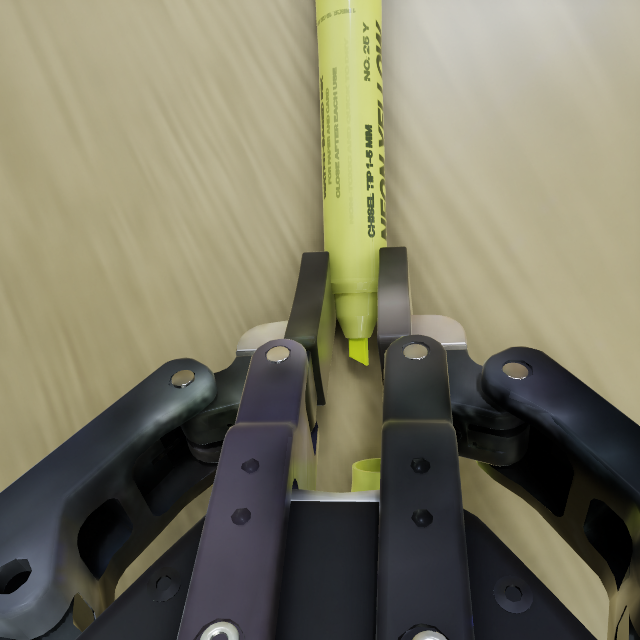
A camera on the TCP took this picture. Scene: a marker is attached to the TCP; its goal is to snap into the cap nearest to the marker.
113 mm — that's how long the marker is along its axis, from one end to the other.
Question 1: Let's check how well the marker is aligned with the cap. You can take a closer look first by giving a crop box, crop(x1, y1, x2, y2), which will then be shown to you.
crop(180, 220, 520, 560)
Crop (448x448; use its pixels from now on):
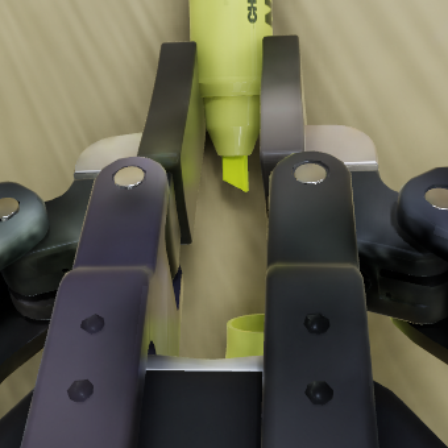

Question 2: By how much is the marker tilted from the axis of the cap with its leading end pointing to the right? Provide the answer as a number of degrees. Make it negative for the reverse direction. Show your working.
Leading end at [240, 191]
30 mm back along its center line: [236, 45]
If it were straight, that would be at [233, 45]
The difference has a component of 2.8 px to the right
At about 4.89 px/mm, that's 2.8 / 4.89 = 0.6 mm
Its rear end leans asin(0.6 / 30) = 1° that way, so its leading end points to the left
Final answer: -1

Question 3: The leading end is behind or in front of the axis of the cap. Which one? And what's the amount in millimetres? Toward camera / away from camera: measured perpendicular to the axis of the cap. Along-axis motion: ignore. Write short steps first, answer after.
Leading end at [240, 191], cap at [262, 322]
Gap along the axis ≈ 26.7 mm
Pushed straight in, it lands at [246, 320]
Its miss has a component of 2.9 px away from the viewer
Scale that way ≈ 1.29 px/mm
Offset = 2.9 / 1.29 = 2.2 mm
Final answer: 2.2 mm behind

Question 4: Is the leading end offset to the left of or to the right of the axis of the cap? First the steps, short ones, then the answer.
Leading end at [240, 191], cap at [262, 322]
Gap along the axis ≈ 26.7 mm
Pushed straight in, it lands at [246, 320]
Its miss has a component of 16.3 px to the left
Scale that way ≈ 4.9 px/mm
Offset = 16.3 / 4.9 = 3.3 mm
Final answer: Left

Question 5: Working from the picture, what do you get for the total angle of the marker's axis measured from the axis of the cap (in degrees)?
1
